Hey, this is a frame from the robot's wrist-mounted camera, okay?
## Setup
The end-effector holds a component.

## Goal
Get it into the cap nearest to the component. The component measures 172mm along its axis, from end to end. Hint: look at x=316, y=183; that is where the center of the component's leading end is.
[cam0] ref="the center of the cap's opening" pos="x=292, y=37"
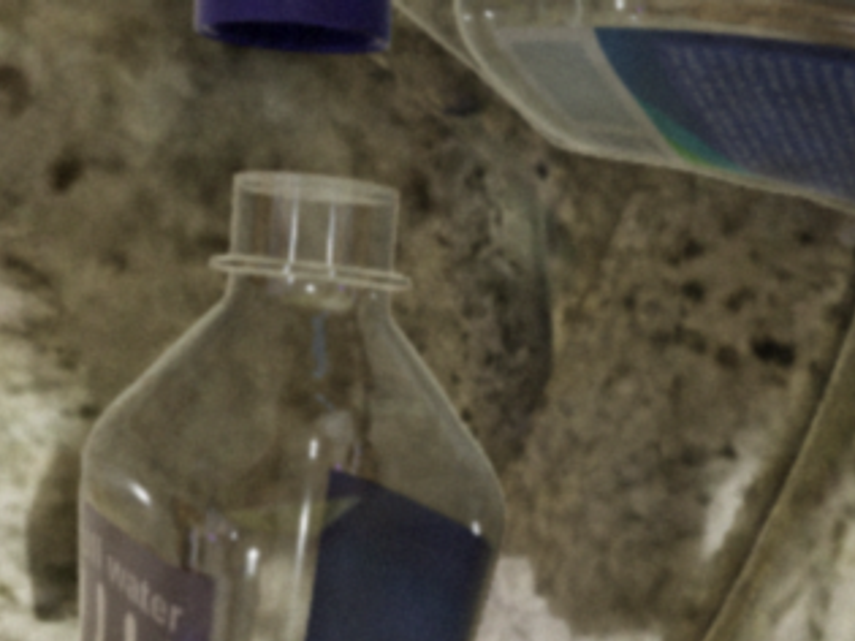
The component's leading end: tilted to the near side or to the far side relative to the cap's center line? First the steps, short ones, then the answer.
If it were straight, the component would be seen about 90° from end-on
It's seen about 84° from end-on
Its rear end leans 90 - 84 = 6° to the near side, so its leading end points to the far side
Final answer: Far side
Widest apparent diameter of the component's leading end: 165 px
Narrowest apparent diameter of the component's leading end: 16 px
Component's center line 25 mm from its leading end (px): x=304, y=338
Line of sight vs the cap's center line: 80°
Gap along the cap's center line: 24.7 mm
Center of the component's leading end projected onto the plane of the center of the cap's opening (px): x=324, y=31
